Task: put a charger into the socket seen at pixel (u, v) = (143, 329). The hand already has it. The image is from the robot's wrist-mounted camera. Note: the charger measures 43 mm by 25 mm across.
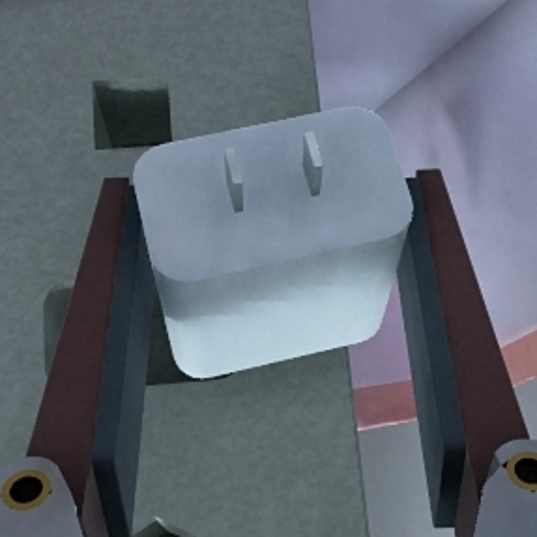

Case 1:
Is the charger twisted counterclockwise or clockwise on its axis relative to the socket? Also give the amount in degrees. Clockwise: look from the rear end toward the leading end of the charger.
counterclockwise, 9°
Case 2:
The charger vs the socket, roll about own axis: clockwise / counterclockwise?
counterclockwise
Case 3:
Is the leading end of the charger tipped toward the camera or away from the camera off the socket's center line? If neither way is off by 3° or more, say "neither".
toward
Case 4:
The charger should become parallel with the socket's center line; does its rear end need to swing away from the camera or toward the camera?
toward
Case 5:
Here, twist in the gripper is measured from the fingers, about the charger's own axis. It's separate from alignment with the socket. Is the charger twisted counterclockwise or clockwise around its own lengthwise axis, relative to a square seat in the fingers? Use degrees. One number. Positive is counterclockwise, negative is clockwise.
12
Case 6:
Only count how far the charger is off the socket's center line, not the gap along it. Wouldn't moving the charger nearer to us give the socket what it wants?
No
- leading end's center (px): (271, 304)
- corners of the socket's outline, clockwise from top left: (42, 282), (236, 266), (245, 377), (45, 394)
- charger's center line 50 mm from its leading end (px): (273, 190)
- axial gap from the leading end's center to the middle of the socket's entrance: 23 mm
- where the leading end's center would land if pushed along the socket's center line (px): (269, 333)
